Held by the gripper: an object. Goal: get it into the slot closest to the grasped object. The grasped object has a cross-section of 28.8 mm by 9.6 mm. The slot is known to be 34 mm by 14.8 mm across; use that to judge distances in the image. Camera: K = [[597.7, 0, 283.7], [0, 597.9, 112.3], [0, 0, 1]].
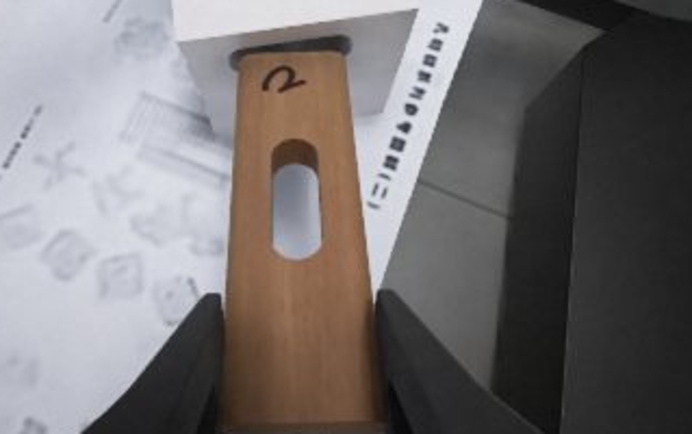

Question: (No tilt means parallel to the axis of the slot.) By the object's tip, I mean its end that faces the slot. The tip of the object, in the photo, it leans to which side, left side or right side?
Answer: right

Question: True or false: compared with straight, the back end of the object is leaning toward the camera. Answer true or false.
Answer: true

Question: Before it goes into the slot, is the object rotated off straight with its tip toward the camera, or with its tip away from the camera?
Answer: It's rotated with its tip away from the camera.

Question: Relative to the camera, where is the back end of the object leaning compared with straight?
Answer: Toward the camera
